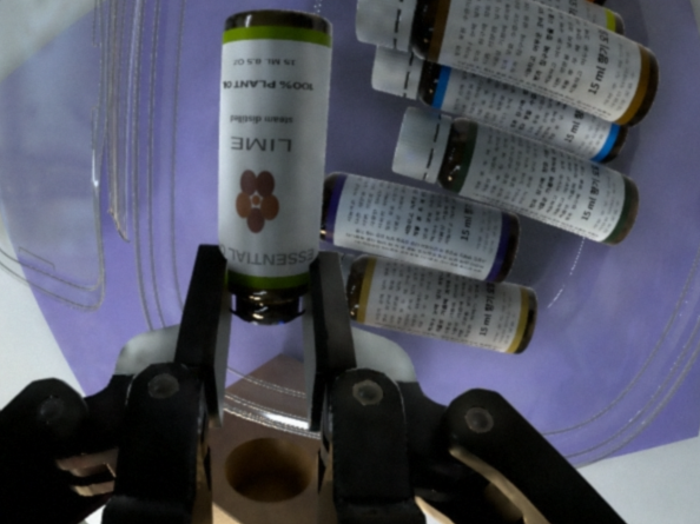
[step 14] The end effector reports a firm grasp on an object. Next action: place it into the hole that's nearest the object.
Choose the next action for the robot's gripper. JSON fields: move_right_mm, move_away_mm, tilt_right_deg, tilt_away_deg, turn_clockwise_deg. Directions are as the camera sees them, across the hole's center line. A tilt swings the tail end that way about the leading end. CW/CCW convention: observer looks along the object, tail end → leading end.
{"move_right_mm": 1.6, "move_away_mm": -5.2, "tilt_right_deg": 0, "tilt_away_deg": -2, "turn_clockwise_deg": 0}

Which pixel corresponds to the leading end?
(267, 310)

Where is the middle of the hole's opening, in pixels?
(268, 468)

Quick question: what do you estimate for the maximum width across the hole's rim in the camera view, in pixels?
89

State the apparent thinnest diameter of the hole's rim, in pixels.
64

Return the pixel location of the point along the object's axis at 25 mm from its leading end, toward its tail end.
(269, 213)

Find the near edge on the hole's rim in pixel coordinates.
(268, 502)

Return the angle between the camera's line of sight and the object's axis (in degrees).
64.2

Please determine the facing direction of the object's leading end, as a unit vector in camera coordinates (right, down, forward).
[-0.05, 0.91, 0.40]

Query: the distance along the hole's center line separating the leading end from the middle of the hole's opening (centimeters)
5.20

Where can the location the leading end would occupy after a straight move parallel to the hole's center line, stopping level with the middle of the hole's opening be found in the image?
(263, 455)

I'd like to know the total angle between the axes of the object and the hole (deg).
2.0
